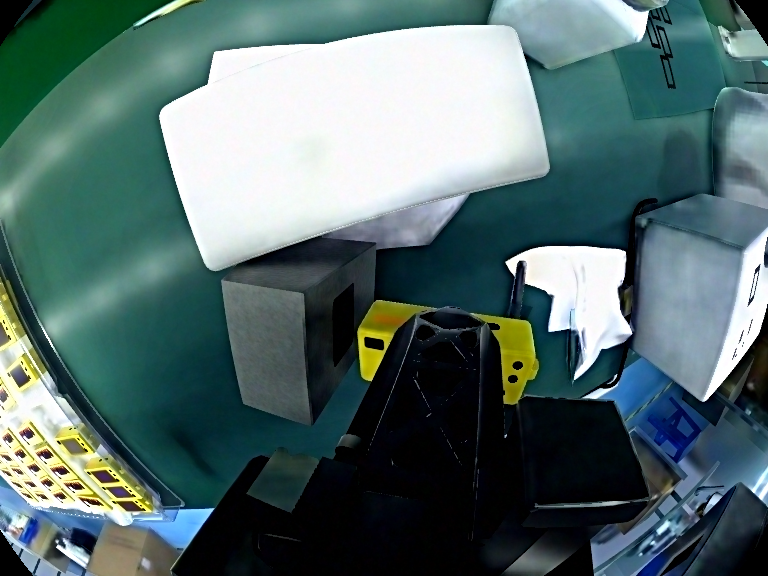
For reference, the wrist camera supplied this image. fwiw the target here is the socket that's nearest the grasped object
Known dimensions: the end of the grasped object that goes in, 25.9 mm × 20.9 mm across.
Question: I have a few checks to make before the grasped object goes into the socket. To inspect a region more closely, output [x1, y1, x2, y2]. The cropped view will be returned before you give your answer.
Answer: [300, 190, 610, 500]
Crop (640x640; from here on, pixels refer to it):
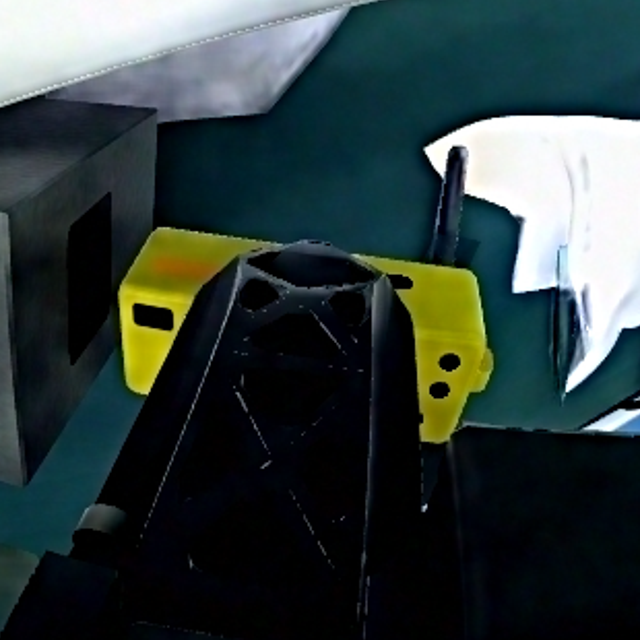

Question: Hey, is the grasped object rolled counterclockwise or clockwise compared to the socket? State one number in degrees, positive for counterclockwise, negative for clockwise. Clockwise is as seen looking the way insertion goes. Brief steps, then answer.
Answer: Across its leading end, its midline runs from (134, 252) to (141, 357)
Matched to the socket, that would run from (139, 246) to (137, 364)
So it's rolled about 11° counterclockwise
So: 11

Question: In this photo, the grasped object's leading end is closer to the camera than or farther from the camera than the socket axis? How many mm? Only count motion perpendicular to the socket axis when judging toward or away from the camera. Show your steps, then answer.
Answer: Leading end at (138, 308), socket at (91, 276)
Gap along the axis ≈ 10.3 mm
Pushed straight in, it lands at (86, 299)
Its miss has a component of 1.1 px closer to the camera
Scale that way ≈ 1.65 px/mm
Offset = 1.1 / 1.65 = 0.7 mm
So: closer, 0.7 mm

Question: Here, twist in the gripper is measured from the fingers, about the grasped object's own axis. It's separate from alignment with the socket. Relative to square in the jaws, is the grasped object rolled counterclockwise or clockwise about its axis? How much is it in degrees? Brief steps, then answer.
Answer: Across its leading end, its midline runs from (134, 252) to (141, 357)
Square in the fingers, that would run from (137, 248) to (138, 362)
So it's rolled about 7° counterclockwise
So: counterclockwise, 7°
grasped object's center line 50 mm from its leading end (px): (408, 351)
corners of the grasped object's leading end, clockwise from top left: (152, 223), (156, 326), (124, 392), (114, 285)
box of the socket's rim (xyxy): [66, 188, 112, 370]
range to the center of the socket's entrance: 12.4 cm
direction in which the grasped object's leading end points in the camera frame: [-0.96, -0.13, 0.25]
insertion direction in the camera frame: [-0.97, -0.13, 0.21]
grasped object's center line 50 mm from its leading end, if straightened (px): (407, 348)
